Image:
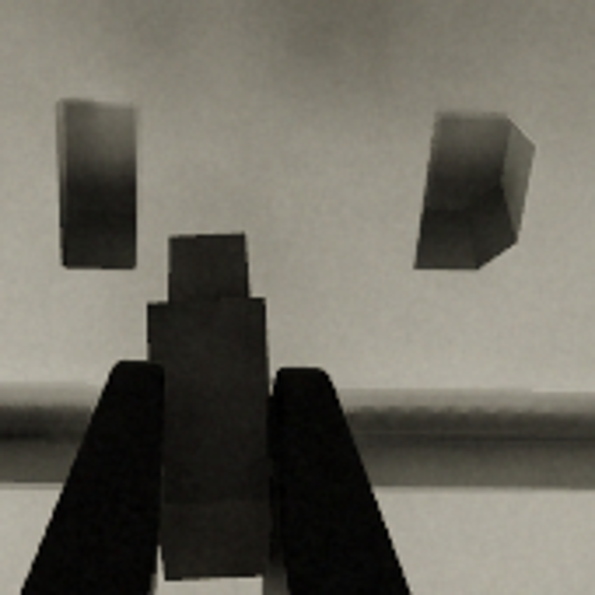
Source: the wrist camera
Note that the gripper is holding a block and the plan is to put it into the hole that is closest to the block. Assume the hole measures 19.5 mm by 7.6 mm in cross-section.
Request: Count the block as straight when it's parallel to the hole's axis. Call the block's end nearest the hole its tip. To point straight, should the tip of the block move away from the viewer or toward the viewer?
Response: away
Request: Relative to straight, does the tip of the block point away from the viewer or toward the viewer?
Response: toward
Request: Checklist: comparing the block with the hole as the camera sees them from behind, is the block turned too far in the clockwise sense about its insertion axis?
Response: No
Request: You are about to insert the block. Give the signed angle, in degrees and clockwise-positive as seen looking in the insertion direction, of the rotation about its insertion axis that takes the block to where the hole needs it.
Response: +6°
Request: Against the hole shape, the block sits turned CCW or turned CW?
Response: CCW
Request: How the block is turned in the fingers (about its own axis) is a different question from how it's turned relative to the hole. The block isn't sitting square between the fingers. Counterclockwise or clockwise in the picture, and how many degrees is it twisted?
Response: Counterclockwise, 7°
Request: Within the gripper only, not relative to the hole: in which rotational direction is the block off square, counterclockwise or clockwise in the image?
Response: Counterclockwise
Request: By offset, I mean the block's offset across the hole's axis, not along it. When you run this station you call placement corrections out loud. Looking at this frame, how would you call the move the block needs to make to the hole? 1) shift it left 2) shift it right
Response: 1
